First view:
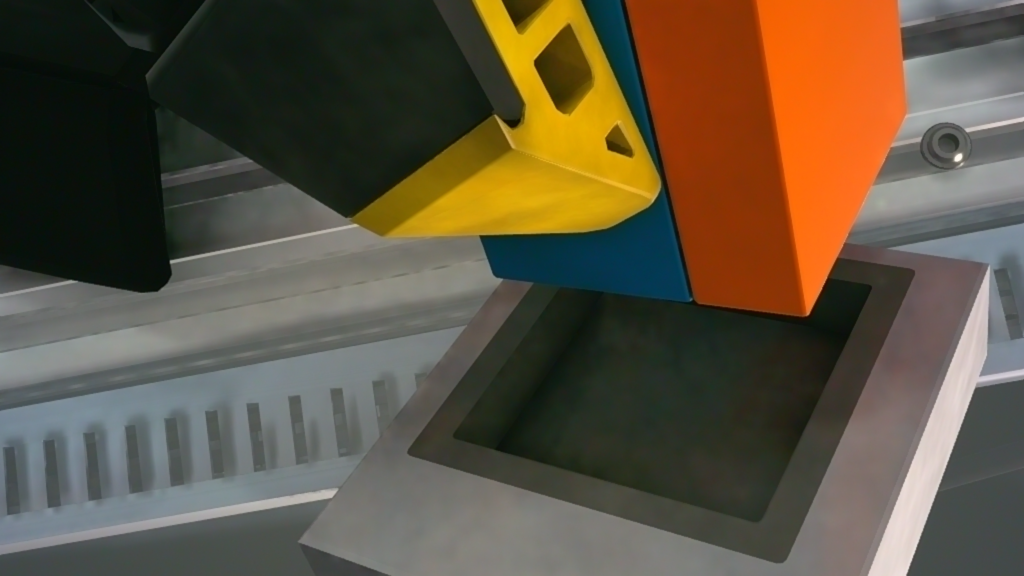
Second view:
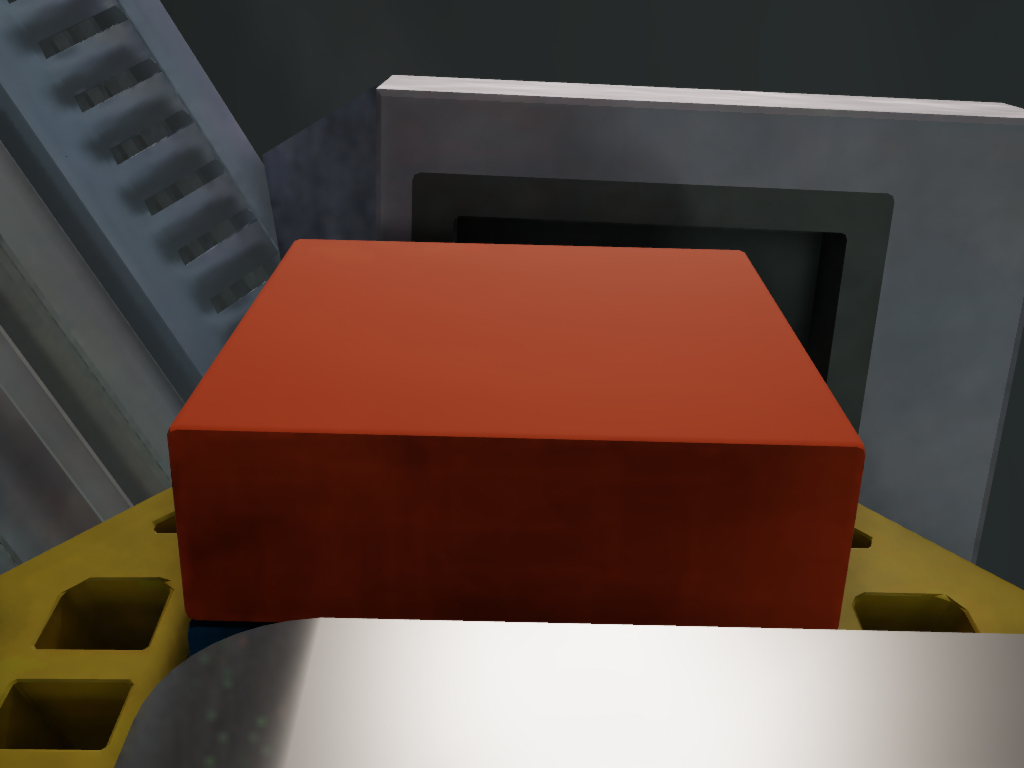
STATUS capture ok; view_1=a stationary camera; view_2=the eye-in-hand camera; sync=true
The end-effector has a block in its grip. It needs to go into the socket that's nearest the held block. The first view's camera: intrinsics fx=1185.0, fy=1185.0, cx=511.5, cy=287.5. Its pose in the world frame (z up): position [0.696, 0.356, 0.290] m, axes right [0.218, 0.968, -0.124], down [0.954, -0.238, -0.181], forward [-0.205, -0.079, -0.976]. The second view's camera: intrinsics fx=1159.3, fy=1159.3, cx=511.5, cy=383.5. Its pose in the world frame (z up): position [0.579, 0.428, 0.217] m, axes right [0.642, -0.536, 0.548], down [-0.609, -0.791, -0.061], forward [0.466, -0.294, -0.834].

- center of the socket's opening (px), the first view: (664, 360)
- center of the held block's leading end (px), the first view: (703, 195)
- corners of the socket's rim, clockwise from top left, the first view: (594, 239), (873, 285), (759, 523), (450, 437)
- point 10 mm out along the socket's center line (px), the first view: (656, 318)
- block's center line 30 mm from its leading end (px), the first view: (670, 41)
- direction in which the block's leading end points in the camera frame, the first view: [0.27, 0.77, 0.58]
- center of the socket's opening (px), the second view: (635, 408)
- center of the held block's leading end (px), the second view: (514, 446)
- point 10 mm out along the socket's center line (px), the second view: (641, 433)
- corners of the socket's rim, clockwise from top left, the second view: (453, 215), (848, 233), (798, 580), (443, 566)
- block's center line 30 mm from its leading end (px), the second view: (511, 566)
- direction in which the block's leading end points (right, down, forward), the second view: [0.01, -0.39, 0.92]
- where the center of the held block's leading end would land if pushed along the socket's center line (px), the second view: (514, 386)
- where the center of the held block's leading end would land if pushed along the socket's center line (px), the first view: (718, 296)
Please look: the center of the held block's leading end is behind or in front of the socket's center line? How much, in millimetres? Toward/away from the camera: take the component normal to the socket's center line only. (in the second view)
in front, 6.0 mm
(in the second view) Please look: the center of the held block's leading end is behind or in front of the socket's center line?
in front
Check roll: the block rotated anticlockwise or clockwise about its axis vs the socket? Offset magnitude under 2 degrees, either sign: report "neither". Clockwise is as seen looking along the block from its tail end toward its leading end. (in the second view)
neither
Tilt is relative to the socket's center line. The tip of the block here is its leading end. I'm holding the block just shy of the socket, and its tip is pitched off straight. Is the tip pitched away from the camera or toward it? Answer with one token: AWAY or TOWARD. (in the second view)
TOWARD
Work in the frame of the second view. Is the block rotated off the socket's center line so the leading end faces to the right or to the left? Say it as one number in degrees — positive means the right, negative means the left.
+1
